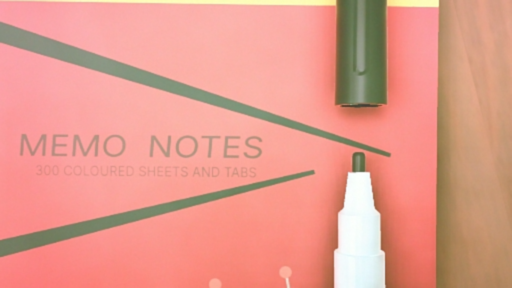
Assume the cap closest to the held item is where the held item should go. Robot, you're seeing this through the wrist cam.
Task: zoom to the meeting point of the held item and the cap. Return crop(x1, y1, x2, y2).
crop(240, 70, 440, 270)
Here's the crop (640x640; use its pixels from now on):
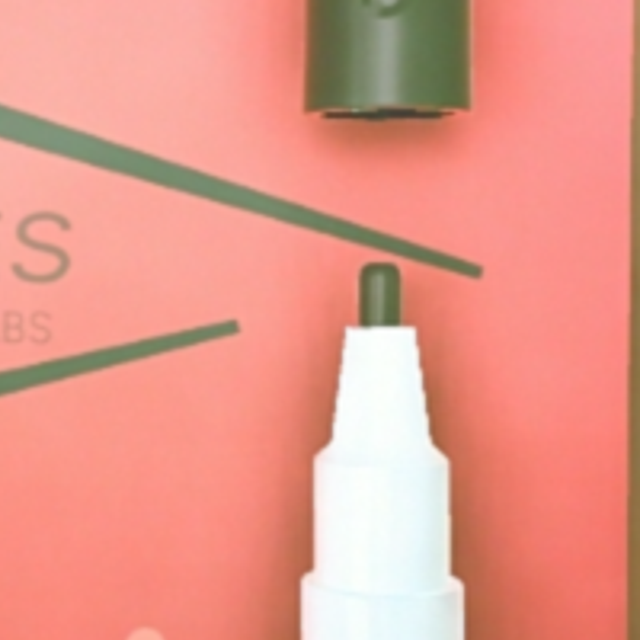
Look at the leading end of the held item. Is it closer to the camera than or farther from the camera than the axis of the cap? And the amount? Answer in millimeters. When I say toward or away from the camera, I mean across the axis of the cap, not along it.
Can't tell exactly from this view: probably between 8 mm closer and 7 mm farther. I'd look again from closer, or from another side.
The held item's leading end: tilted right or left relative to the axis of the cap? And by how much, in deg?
Left, 1°
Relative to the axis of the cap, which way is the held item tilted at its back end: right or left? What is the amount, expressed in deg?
Right, 1°
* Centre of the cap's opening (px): [386, 114]
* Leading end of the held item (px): [380, 262]
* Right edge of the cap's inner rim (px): [456, 113]
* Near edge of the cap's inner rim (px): [386, 108]
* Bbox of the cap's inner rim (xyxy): [317, 108, 456, 119]
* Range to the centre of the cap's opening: 14.3 cm
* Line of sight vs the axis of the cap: 85°
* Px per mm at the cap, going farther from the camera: 0.9
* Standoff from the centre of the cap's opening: 13 mm
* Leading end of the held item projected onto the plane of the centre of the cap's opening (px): [380, 116]
